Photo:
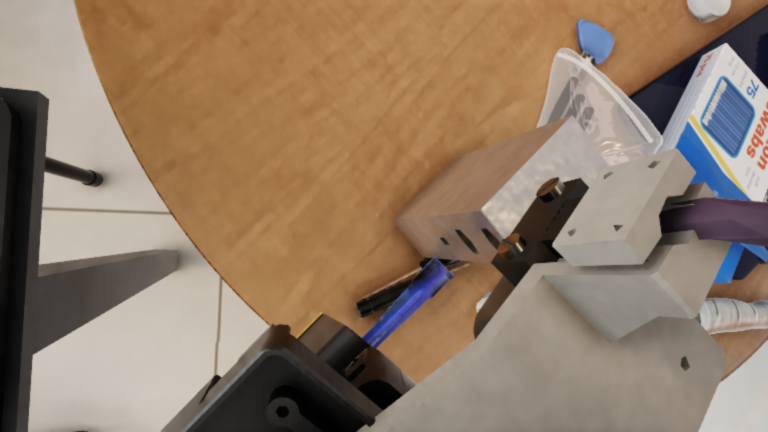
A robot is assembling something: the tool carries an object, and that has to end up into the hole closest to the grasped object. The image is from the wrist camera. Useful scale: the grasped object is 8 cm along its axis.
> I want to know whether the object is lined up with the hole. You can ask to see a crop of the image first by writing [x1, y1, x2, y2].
[340, 190, 490, 340]
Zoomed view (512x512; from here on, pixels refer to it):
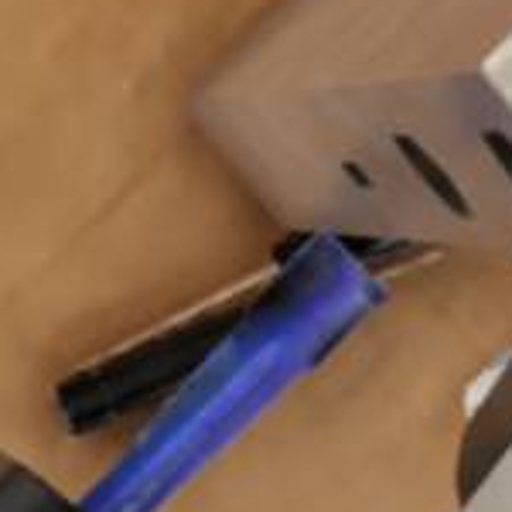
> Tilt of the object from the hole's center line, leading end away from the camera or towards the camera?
towards
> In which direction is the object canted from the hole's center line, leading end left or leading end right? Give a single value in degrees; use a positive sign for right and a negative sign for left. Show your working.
Leading end at (357, 260)
30 mm back along its center line: (184, 438)
If it were straight, that would be at (185, 440)
The difference has a component of 2.3 px left
At about 8.6 px/mm, that's 2.3 / 8.6 = 0.3 mm
Its rear end leans asin(0.3 / 30) = 1° that way, so its leading end points right
Final answer: 1
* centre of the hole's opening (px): (434, 176)
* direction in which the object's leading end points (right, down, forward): [0.70, -0.72, -0.02]
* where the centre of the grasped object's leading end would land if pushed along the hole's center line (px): (432, 182)
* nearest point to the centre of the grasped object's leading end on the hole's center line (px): (358, 255)
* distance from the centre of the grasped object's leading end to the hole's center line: 2.0 mm
